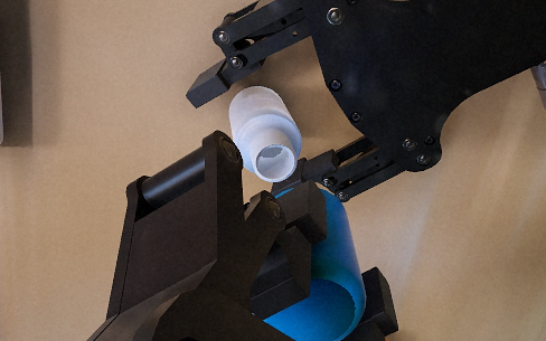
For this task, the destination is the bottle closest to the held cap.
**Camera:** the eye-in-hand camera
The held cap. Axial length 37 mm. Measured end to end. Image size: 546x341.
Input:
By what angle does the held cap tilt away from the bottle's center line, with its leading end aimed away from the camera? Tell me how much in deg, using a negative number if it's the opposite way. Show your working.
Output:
If it were straight, the held cap would be seen about 34° from end-on
It's seen about 32° from end-on
Its rear end leans 34 - 32 = 2° towards the camera, so its leading end points away from the camera
=> 2

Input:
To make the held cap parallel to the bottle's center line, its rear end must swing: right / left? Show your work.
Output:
Leading end at [304, 224]
30 mm back along its center line: [309, 291]
If it were straight, that would be at [330, 289]
The difference has a component of 20.0 px left
At about 4.23 px/mm, that's 20.0 / 4.23 = 4.7 mm
Its rear end leans asin(4.7 / 30) = 9° that way, so its leading end points right
=> right

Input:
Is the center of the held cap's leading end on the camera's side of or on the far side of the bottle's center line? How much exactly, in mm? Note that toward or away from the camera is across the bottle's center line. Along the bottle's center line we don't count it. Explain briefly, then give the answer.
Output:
Leading end at [304, 224], bottle at [275, 162]
Gap along the axis ≈ 35.7 mm
Pushed straight on, it lands at [285, 174]
Its miss has a component of 14.9 px away from the camera
Scale that way ≈ 2.47 px/mm
Offset = 14.9 / 2.47 = 6.0 mm
=> 6.0 mm to the far side
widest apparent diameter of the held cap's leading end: 87 px
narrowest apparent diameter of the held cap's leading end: 73 px
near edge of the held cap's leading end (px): [291, 188]
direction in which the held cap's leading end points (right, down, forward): [-0.14, -0.42, 0.90]
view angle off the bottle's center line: 25°
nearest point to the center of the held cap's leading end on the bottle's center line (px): [292, 211]
